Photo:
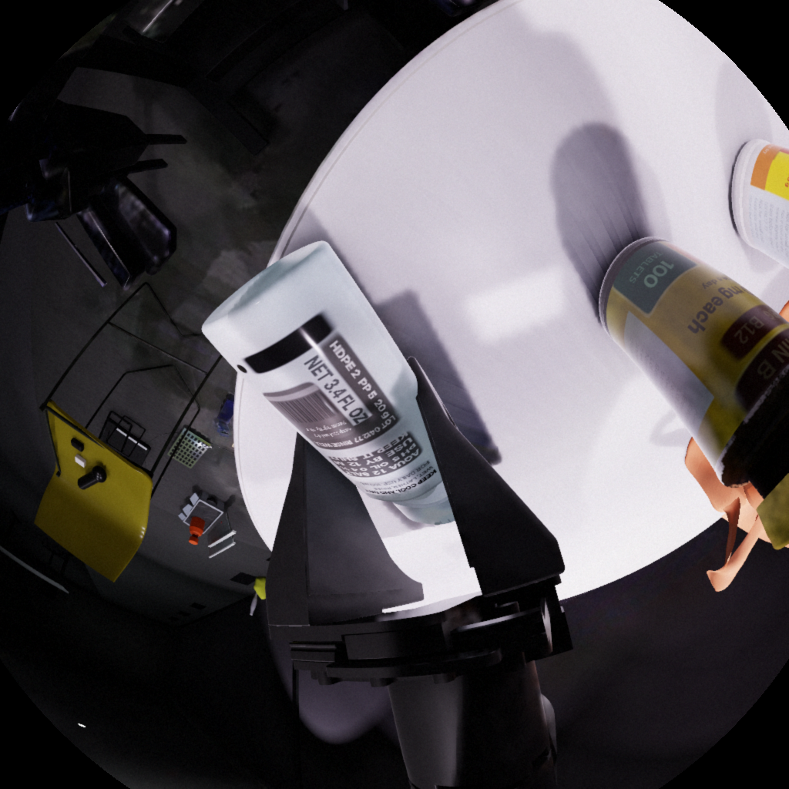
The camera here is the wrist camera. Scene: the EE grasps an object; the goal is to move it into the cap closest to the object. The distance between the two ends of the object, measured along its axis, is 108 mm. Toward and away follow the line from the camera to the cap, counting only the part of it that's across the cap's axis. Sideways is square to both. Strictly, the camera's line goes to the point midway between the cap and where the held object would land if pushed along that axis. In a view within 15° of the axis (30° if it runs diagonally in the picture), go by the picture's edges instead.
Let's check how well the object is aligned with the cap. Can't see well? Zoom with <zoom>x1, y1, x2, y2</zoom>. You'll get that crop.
<zoom>290, 360, 490, 560</zoom>
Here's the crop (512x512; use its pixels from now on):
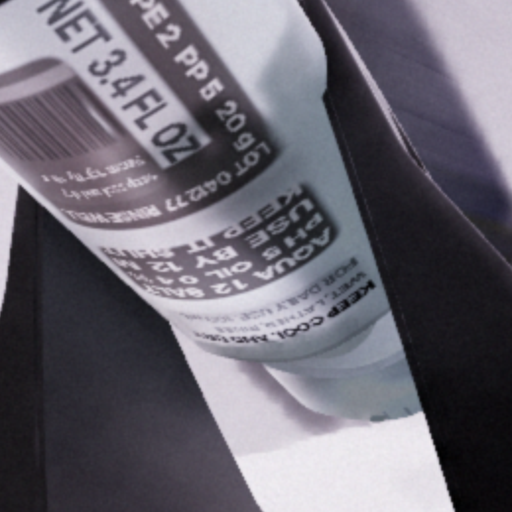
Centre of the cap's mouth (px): (359, 303)
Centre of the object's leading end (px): (333, 313)
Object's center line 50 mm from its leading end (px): (190, 145)
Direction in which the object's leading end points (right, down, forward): [0.45, 0.64, 0.62]
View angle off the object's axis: 36.7 degrees
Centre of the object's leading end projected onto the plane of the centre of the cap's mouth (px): (343, 325)
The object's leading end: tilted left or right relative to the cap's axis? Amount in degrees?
Right, 1.6 degrees
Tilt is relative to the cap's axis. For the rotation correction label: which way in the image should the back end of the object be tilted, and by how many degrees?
Right, 1.6°
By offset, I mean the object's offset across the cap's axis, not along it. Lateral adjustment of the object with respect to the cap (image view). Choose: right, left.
Right
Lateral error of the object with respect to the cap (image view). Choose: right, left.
Left
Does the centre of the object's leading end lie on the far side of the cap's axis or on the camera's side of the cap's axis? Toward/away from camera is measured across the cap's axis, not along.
Camera's side
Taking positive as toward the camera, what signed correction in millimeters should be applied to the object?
-2.0 mm
